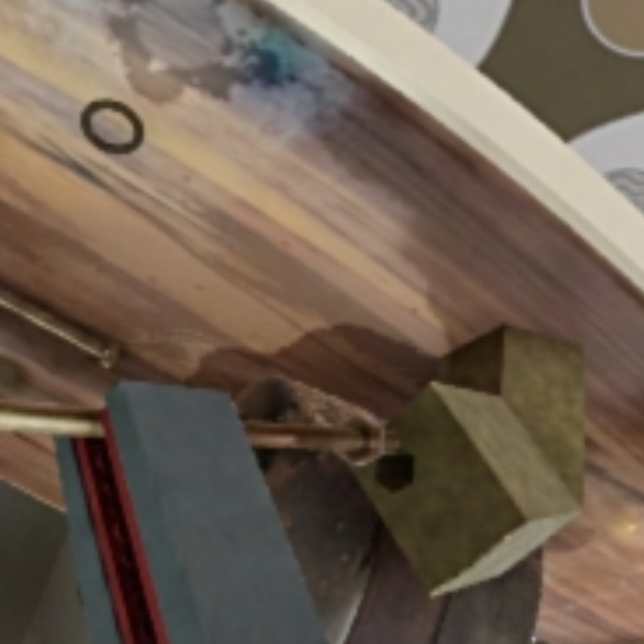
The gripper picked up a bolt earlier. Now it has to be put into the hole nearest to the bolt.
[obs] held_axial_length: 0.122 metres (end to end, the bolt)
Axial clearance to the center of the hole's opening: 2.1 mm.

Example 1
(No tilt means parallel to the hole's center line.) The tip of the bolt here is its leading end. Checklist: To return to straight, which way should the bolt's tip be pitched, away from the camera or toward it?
The tip should be pitched 5° away from the camera.
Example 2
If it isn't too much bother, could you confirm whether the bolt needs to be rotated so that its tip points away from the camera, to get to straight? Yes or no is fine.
Yes
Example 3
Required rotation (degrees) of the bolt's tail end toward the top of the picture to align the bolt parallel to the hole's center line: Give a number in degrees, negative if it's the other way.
0
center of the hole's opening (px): [394, 468]
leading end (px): [391, 441]
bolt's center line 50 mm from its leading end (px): [243, 433]
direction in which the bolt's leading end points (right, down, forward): [0.77, 0.12, 0.63]
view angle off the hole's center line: 28 deg
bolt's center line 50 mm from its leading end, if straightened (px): [260, 432]
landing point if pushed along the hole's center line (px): [396, 442]
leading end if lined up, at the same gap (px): [390, 468]
